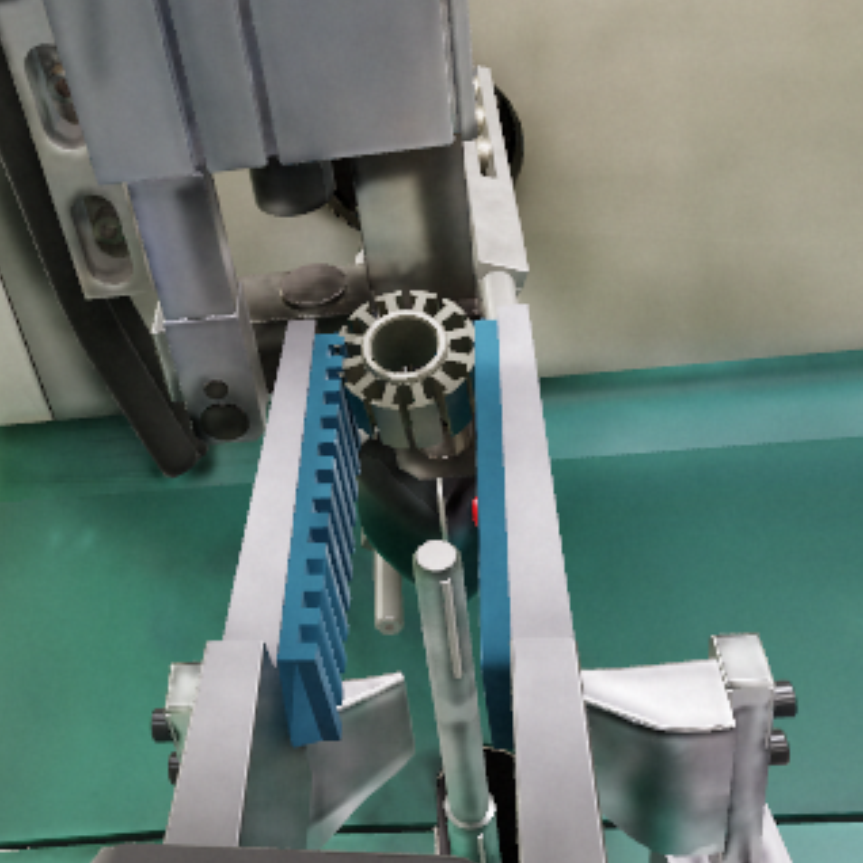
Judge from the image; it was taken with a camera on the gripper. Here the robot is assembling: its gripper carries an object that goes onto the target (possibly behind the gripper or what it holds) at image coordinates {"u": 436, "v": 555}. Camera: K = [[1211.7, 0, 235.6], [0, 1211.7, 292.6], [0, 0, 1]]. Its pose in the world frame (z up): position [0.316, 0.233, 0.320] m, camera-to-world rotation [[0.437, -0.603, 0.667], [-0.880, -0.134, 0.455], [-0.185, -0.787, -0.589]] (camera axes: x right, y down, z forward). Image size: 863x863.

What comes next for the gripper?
Tilt the object's top 3 degrees right and 15 degrees away from the camera, pivoting on its lower end. Shift the object 6 mm away from the camera. Then guide it straight on.
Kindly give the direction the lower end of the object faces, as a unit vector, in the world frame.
[0.26, 0.07, -0.96]
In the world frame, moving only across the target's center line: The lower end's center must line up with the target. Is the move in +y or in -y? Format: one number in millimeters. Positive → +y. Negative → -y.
2
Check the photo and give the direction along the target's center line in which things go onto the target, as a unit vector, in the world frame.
[0.00, 0.00, -1.00]
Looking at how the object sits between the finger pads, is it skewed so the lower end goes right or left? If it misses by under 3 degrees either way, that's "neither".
neither
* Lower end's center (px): [414, 393]
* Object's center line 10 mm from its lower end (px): [405, 350]
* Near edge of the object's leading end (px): [423, 451]
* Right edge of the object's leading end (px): [482, 383]
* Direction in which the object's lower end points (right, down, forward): [0.23, 0.59, 0.77]
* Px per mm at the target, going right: 6.6
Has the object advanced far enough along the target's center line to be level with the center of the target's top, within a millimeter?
No
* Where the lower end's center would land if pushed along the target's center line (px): [440, 585]
